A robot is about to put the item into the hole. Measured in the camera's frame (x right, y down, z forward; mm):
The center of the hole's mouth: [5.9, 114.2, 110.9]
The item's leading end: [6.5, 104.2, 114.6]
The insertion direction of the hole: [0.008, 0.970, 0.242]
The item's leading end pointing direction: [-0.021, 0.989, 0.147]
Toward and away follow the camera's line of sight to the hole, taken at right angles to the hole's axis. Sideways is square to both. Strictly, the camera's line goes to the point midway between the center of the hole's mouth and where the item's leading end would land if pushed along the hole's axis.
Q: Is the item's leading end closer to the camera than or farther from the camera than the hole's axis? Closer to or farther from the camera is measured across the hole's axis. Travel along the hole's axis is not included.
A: Farther
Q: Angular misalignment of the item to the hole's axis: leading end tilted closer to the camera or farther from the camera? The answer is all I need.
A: Closer
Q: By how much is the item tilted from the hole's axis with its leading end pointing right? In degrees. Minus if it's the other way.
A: -1
